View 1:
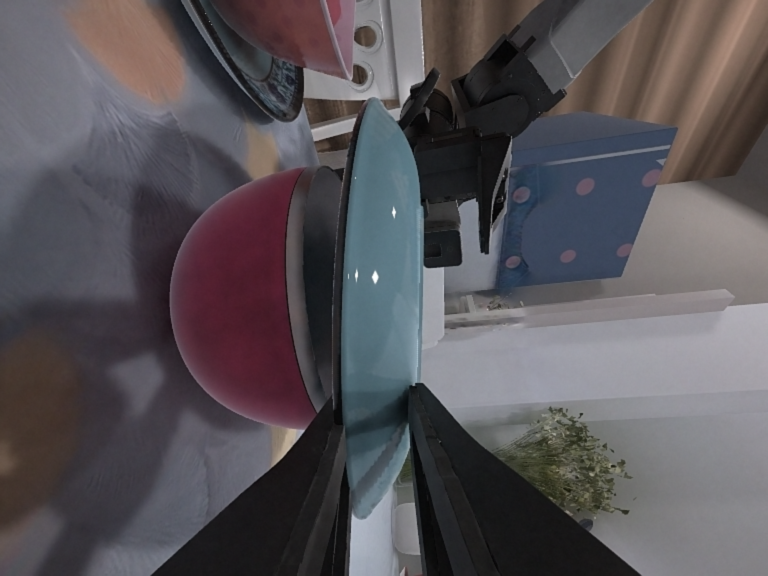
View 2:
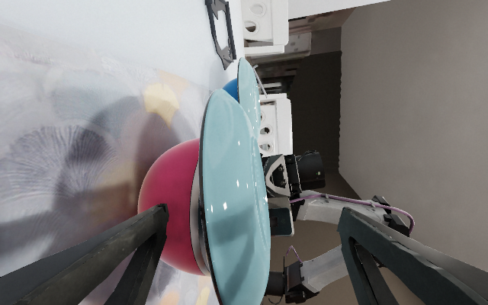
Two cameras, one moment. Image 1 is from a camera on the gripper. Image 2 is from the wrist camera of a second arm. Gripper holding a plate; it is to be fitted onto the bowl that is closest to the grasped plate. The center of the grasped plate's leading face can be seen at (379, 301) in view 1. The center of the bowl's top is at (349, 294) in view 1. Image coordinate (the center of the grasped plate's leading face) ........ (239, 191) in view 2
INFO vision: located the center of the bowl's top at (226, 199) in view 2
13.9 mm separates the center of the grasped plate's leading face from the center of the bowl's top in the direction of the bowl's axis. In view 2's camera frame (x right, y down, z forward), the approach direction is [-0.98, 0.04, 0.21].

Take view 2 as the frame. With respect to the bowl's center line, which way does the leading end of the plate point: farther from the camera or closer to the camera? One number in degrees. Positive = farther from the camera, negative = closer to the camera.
-2

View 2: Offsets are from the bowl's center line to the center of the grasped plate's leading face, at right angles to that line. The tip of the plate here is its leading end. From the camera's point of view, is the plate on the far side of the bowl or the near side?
The near side

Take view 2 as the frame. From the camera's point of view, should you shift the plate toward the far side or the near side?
The far side

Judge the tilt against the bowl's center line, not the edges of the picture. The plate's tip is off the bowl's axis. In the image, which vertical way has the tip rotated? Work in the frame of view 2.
Down

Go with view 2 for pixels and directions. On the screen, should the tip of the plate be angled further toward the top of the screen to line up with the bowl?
Yes
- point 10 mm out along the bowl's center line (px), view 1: (369, 292)
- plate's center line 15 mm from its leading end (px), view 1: (408, 302)
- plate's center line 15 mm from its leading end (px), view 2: (255, 190)
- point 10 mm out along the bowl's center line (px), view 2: (237, 199)
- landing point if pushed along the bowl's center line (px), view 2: (225, 191)
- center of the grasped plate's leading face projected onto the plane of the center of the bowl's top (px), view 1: (354, 304)

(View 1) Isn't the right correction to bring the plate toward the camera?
Yes

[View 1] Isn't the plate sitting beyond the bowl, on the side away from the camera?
Yes
